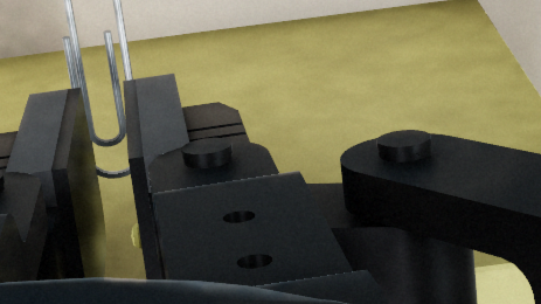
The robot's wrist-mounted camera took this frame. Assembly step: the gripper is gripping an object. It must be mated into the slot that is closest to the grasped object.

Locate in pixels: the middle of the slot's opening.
(179, 230)

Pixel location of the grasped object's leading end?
(118, 177)

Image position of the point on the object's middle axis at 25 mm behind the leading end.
(90, 8)

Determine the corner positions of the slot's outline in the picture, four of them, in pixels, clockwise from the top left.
(130, 223), (224, 211), (229, 236), (132, 249)

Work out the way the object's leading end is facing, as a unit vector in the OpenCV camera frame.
[0.13, 0.85, 0.52]

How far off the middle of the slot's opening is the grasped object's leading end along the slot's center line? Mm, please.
12 mm

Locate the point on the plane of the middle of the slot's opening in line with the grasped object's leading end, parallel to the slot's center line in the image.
(129, 248)

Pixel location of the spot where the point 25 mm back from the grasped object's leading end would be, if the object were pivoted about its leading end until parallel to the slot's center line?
(91, 7)

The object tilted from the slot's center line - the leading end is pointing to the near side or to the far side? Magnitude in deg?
far side, 1 degree

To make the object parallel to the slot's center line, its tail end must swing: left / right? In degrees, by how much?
0 degrees

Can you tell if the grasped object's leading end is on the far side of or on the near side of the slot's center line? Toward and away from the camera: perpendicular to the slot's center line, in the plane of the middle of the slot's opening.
near side

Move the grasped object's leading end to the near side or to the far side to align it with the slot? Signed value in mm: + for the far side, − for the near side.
3
